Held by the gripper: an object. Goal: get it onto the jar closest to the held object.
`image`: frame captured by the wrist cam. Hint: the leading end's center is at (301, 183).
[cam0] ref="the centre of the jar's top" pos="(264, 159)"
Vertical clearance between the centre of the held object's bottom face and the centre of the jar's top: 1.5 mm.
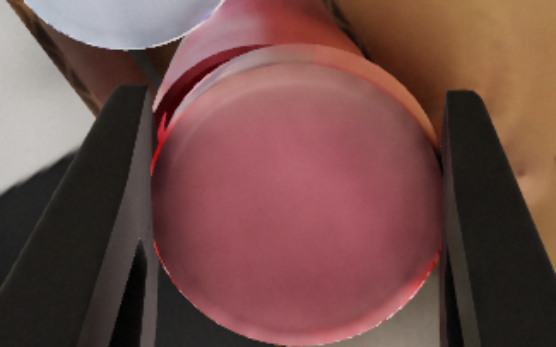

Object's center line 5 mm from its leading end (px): (299, 197)
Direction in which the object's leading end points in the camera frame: [-0.03, -0.30, 0.95]
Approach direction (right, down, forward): [-0.05, -0.31, 0.95]
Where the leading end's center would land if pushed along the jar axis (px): (301, 179)

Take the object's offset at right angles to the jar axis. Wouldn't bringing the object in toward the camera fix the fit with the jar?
Yes

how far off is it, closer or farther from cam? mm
farther, 1.7 mm

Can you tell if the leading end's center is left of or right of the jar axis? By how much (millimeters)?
Right, 4.2 mm

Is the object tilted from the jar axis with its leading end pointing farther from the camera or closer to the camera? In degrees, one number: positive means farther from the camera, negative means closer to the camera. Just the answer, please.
1

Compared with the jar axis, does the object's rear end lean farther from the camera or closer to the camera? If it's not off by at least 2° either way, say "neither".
neither
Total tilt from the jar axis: 1°
